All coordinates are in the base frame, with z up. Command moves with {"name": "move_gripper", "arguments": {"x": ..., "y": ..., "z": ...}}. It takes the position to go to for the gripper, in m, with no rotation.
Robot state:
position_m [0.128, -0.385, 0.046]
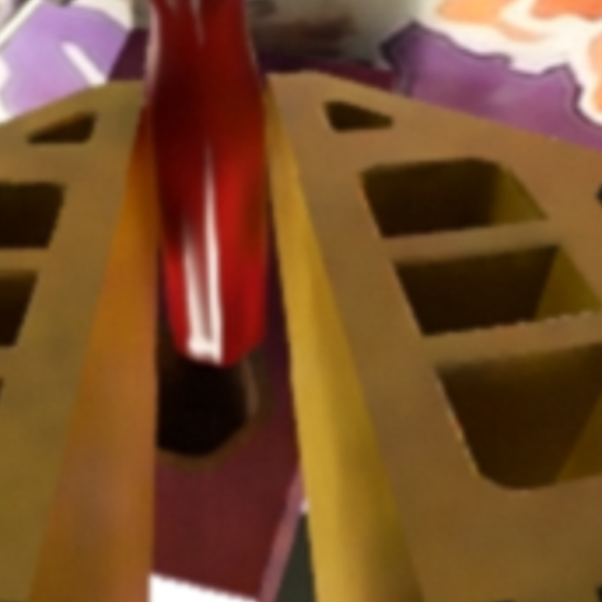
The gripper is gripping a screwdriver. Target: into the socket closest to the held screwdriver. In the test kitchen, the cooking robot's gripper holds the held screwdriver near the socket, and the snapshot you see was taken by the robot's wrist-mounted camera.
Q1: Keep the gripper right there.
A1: {"name": "move_gripper", "arguments": {"x": 0.128, "y": -0.385, "z": 0.046}}
